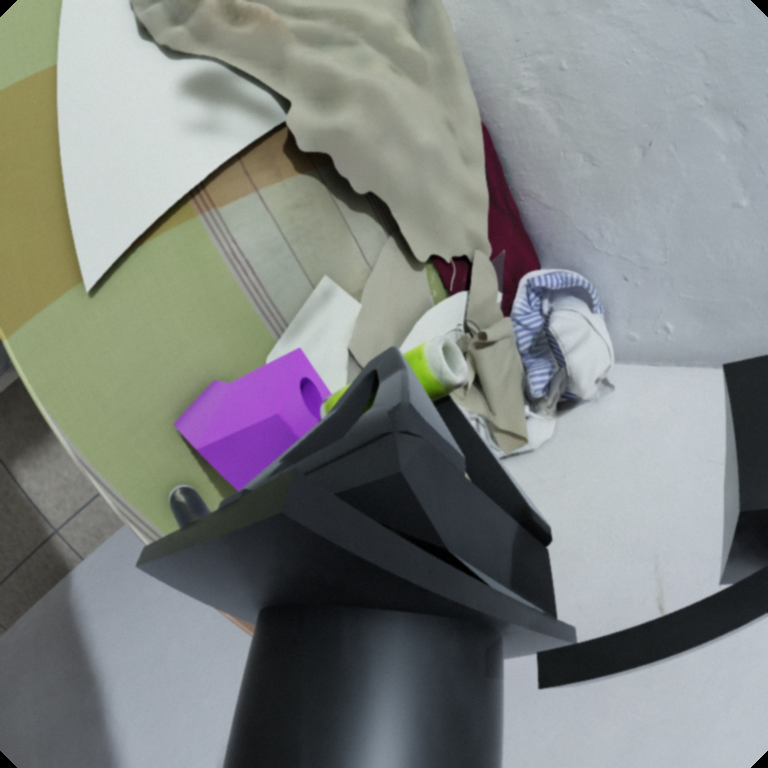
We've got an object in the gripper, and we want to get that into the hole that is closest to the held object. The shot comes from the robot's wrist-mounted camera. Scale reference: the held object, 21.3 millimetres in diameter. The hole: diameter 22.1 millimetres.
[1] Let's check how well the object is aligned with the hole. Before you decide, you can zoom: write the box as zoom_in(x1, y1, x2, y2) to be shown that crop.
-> zoom_in(260, 270, 500, 510)
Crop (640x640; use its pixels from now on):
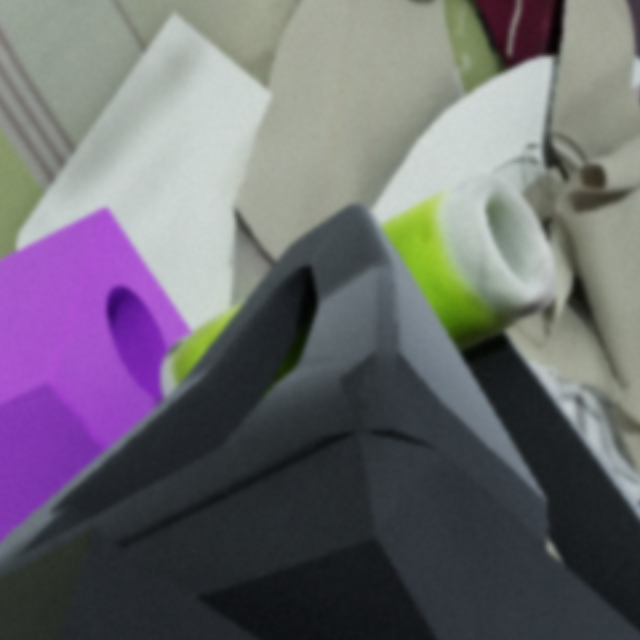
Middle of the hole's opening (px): (140, 341)
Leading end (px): (203, 394)
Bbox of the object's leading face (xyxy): [156, 338, 247, 450]
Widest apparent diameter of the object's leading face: 118 px
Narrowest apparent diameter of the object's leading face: 82 px
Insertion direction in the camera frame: [-0.90, 0.38, 0.21]
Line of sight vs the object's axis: 46°
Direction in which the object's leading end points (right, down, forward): [-0.73, 0.37, 0.58]
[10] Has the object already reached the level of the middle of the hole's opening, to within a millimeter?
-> No
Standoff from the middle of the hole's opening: 0.0106 m
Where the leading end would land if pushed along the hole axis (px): (152, 414)
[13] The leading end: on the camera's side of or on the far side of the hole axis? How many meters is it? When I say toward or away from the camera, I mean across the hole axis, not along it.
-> 0.0078 m to the camera's side
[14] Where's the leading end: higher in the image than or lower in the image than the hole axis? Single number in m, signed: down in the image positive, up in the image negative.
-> 0.0131
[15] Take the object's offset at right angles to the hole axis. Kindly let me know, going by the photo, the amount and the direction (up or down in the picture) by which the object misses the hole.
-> Down, 13.1 mm
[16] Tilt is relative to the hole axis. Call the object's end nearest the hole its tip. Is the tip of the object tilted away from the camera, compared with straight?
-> Yes
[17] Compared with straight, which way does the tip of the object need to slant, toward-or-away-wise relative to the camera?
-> Toward the camera
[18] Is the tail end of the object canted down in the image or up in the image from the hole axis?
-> Up
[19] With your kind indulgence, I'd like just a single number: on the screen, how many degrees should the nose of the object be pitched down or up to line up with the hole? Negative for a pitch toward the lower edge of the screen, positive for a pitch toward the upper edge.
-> +4°
